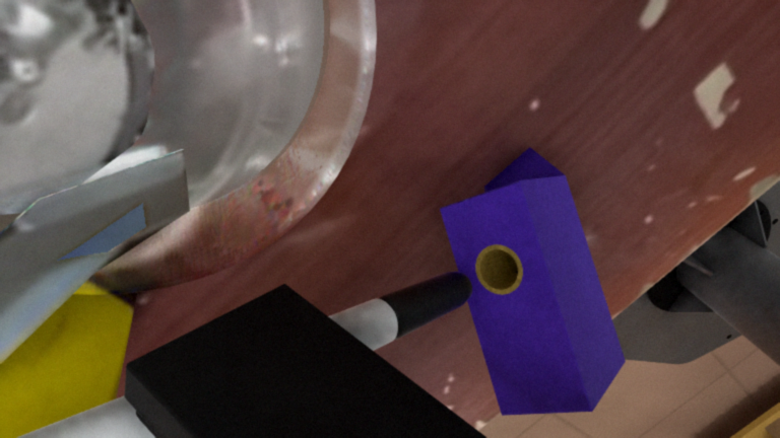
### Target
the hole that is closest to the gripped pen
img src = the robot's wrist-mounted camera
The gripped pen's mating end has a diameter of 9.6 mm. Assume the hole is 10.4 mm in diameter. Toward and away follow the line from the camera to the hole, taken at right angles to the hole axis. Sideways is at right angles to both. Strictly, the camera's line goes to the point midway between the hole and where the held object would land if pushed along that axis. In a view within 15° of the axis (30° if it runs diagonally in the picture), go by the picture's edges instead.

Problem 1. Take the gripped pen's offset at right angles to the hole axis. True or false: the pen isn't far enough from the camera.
False
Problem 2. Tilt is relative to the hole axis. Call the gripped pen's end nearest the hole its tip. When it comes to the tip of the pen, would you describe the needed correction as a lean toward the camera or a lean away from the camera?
Away
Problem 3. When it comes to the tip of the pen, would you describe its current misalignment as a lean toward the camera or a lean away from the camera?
Toward
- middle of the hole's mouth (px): (498, 269)
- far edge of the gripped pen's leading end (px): (451, 290)
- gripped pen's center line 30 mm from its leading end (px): (378, 321)
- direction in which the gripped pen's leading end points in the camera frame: [0.69, -0.17, 0.70]
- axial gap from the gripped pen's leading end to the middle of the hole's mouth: 7.2 mm
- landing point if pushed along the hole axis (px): (474, 279)
